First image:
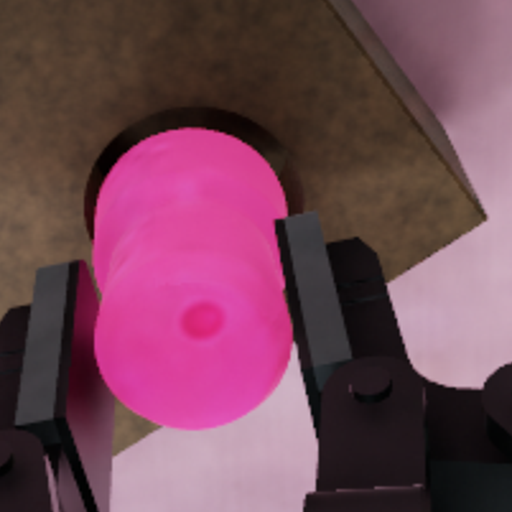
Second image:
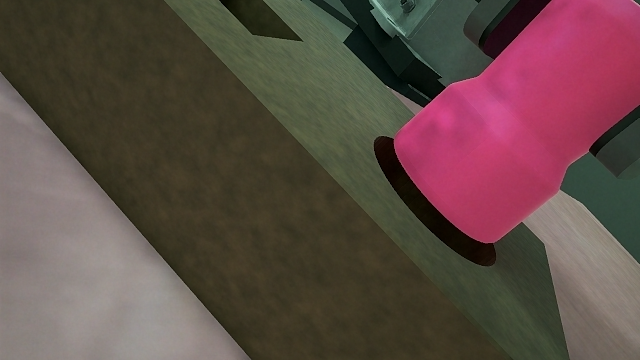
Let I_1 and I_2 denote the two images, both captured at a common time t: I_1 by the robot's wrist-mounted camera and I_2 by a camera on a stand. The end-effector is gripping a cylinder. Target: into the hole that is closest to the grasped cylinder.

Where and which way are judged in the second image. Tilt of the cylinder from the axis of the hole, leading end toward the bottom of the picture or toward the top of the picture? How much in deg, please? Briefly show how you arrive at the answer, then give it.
Leading end at [440, 189]
30 mm back along its center line: [550, 95]
If it were straight, that would be at [549, 94]
The difference has a component of 1.8 px toward the bottom of the picture
At about 5.01 px/mm, that's 1.8 / 5.01 = 0.4 mm
Its tail end leans asin(0.4 / 30) = 1° that way, so its leading end points toward the top of the picture
Final answer: Up, 1°

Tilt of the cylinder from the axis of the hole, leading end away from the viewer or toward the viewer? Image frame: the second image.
Toward
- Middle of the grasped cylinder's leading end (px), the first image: [191, 212]
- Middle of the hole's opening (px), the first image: [194, 208]
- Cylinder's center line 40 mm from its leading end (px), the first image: [193, 329]
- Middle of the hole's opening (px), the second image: [435, 196]
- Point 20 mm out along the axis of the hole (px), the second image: [504, 136]
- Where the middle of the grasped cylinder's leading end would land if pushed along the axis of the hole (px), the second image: [434, 194]
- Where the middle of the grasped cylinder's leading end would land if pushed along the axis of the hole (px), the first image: [191, 207]
